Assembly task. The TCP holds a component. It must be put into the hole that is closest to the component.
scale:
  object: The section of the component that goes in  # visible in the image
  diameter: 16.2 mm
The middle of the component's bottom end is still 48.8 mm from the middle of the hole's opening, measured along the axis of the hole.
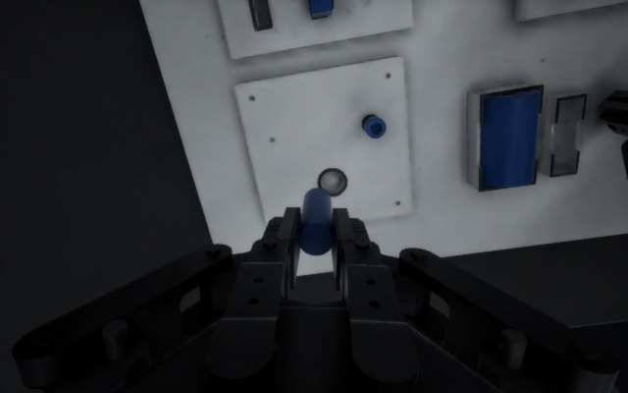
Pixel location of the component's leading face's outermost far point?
(318, 213)
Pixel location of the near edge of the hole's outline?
(332, 171)
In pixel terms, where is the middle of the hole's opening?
(332, 182)
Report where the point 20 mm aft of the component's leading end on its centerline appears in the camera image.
(316, 213)
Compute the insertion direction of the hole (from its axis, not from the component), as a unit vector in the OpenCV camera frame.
[0.01, -0.36, 0.93]
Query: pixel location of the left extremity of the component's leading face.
(303, 201)
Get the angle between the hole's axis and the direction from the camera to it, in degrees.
19
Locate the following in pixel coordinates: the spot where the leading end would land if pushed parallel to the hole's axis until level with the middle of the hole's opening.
(317, 175)
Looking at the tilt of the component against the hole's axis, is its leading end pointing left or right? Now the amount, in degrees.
1° right
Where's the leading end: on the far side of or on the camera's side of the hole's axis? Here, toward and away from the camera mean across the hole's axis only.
camera's side
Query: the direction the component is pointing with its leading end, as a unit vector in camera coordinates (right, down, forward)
[0.03, -0.34, 0.94]
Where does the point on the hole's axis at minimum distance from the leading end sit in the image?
(335, 209)
